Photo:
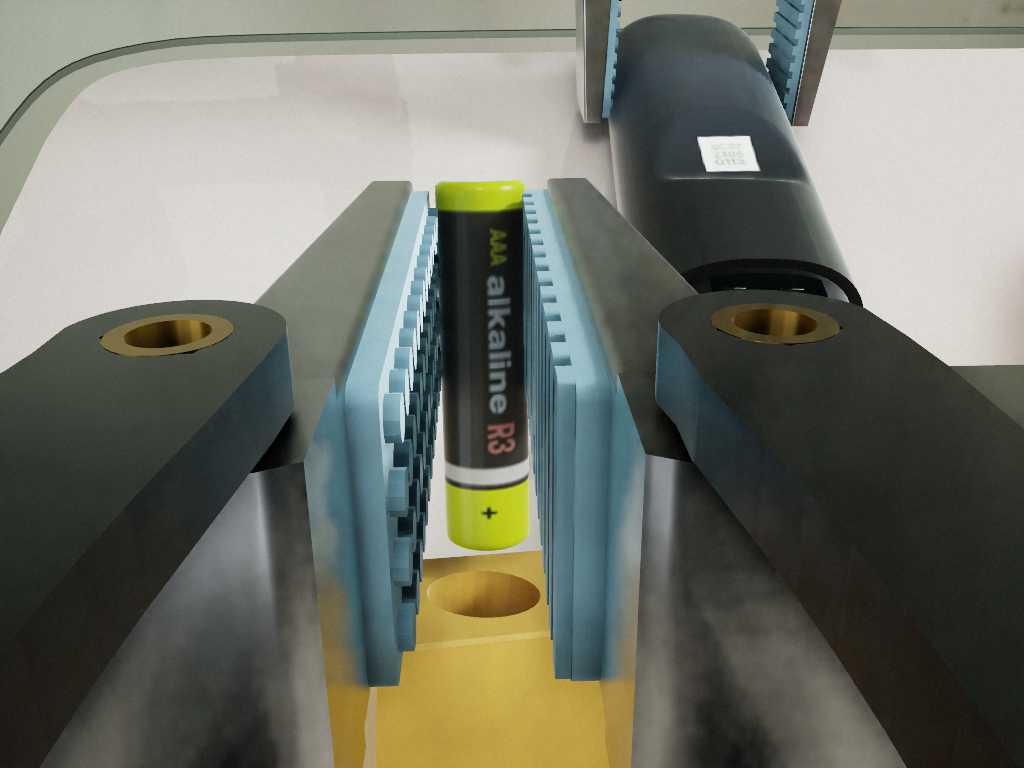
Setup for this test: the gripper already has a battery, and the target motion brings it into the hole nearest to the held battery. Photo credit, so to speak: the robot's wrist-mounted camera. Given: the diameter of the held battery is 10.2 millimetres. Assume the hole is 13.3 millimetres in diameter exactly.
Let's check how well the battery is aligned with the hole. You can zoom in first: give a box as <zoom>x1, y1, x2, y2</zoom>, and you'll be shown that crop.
<zoom>160, 210, 710, 760</zoom>
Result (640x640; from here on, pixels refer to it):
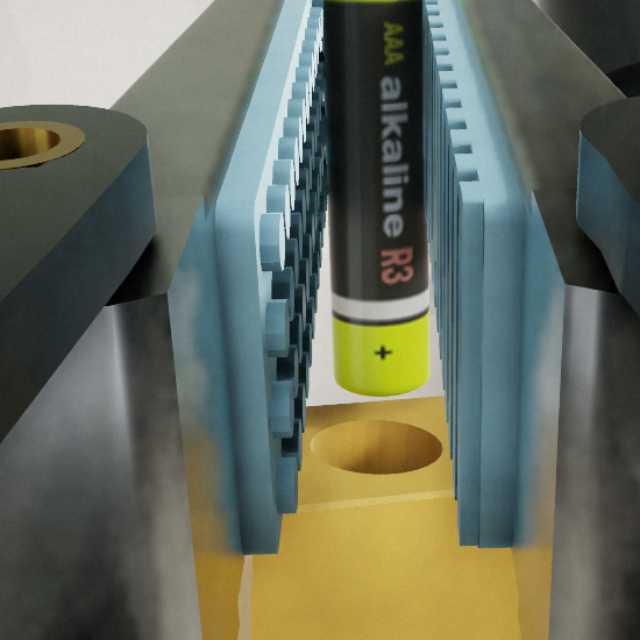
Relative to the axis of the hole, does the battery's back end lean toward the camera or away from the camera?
Toward
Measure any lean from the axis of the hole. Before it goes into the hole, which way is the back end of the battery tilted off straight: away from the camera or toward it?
The back end is tilted 2° toward the camera.
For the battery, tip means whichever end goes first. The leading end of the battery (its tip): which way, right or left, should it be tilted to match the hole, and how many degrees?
Left, 3°
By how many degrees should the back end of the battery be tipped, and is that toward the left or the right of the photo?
3°, toward the right.
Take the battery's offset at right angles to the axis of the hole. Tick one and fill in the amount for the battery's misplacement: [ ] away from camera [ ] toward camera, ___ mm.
Away from camera, 8 mm
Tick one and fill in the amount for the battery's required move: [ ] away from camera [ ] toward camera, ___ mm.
Toward camera, 8 mm
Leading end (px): (381, 389)
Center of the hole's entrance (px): (376, 445)
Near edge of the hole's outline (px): (375, 474)
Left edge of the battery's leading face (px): (334, 389)
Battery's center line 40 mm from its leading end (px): (373, 9)
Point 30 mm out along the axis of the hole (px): (387, 150)
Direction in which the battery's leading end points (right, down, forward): [0.01, 0.97, 0.24]
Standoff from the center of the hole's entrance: 3 mm
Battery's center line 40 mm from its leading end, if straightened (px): (396, 8)
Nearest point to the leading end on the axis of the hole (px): (377, 416)
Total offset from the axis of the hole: 8 mm
